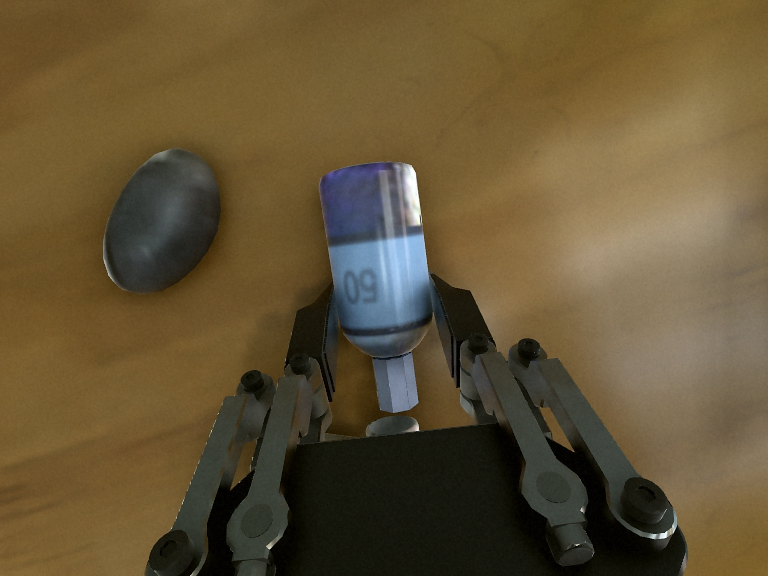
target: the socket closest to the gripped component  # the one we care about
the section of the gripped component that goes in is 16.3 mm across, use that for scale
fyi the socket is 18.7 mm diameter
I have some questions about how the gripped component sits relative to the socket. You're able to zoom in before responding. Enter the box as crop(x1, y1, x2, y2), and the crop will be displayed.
crop(280, 220, 510, 450)
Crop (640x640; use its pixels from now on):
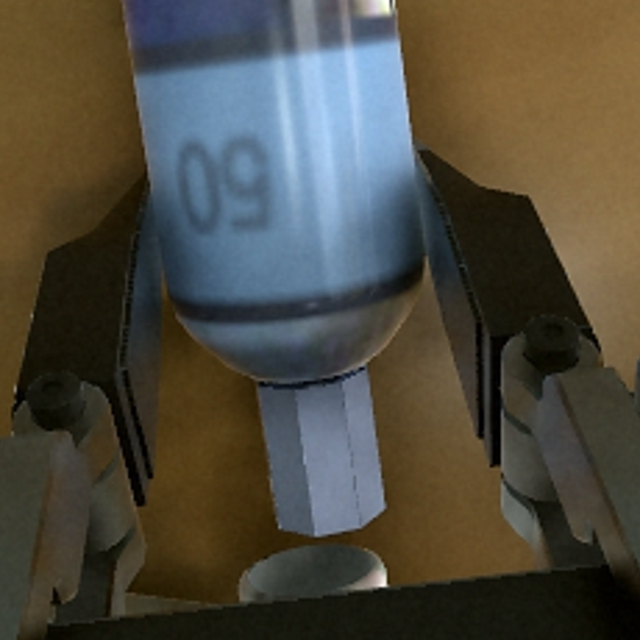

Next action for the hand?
Tilt the gripped component's back end 6 degrees away from the viewer, pivoting on its leading end. Move the gripped component 4 mm to the left and 3 mm toward the viewer. Then push it straight in.
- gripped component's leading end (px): (328, 509)
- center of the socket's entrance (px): (310, 568)
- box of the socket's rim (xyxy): [248, 544, 373, 595]
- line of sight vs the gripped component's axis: 66 degrees
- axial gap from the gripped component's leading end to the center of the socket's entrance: 8 mm
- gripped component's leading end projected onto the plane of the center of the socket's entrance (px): (335, 558)
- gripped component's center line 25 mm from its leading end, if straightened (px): (307, 348)
